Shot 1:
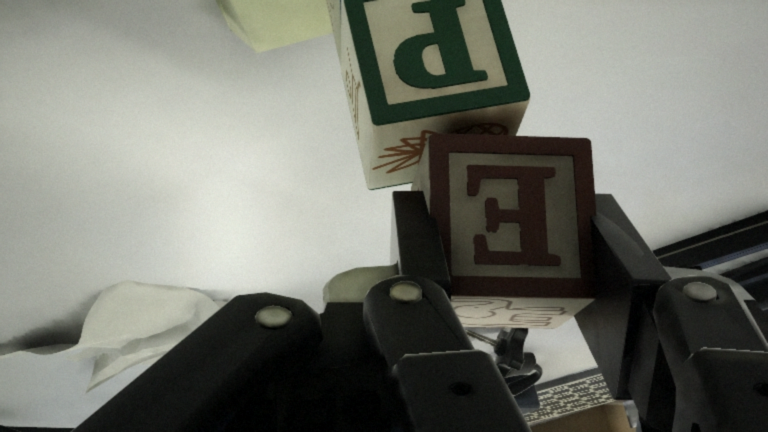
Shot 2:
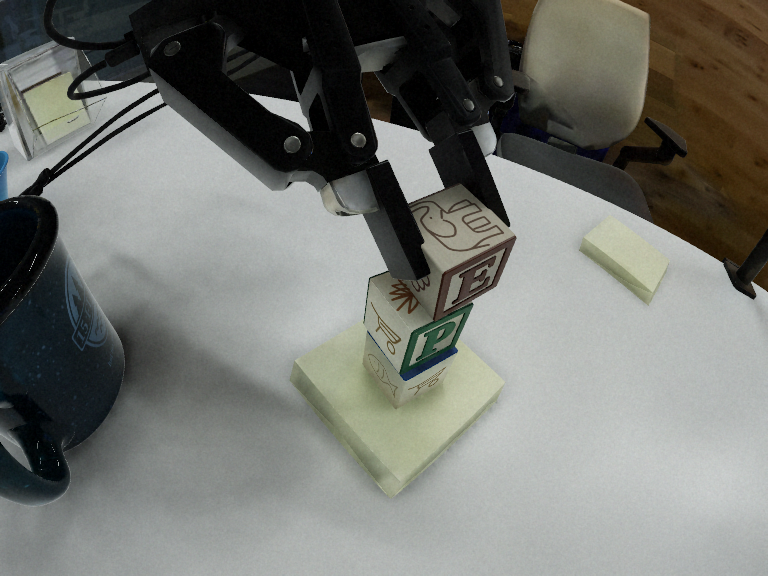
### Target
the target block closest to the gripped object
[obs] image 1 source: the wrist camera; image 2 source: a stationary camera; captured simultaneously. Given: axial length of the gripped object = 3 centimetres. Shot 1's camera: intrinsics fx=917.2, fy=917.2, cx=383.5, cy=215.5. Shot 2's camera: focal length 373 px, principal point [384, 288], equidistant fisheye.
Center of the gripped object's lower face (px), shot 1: [494, 163]
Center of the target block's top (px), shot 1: [444, 148]
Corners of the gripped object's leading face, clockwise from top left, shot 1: [428, 132], [591, 137], [549, 190], [410, 186]
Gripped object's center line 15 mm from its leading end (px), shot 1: [497, 238]
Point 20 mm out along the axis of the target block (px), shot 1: [469, 243]
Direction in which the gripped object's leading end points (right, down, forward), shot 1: [0.00, -0.96, 0.30]
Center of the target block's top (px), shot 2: [422, 290]
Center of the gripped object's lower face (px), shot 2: [443, 275]
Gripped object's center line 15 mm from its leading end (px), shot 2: [448, 250]
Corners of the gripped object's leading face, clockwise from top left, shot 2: [390, 264], [451, 235], [496, 286], [433, 322]
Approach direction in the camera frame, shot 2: [-0.12, 0.68, 0.72]
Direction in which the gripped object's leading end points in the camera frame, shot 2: [0.01, 0.54, 0.84]
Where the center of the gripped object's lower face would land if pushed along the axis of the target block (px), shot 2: [441, 283]
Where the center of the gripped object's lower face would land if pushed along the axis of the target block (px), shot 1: [488, 141]
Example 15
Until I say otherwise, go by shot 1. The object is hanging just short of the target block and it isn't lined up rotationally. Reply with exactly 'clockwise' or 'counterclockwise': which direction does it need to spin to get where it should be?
counterclockwise
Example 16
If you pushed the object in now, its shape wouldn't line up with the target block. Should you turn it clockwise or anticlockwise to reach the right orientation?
Turn it anticlockwise.
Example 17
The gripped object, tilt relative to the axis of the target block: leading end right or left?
Right
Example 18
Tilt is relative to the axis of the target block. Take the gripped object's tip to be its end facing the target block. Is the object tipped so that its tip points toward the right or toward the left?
Its tip points toward the right.
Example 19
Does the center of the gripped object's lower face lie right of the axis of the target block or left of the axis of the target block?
Right
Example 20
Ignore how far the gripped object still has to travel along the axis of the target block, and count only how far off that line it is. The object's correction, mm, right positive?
-8 mm
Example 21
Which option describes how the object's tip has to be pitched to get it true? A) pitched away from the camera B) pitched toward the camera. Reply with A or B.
A
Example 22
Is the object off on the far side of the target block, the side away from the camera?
Yes
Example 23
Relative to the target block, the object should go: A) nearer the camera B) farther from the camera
A
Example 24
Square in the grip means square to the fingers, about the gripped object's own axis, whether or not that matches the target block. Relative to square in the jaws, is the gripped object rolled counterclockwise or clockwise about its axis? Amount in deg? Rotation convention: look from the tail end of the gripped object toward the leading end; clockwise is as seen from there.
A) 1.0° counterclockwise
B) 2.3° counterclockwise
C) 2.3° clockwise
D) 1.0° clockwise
C
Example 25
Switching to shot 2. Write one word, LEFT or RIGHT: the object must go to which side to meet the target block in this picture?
LEFT
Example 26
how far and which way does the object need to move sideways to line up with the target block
6 mm left
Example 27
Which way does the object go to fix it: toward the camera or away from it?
Toward the camera, 6 mm.
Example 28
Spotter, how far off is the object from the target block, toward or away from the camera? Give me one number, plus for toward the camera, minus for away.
-6 mm
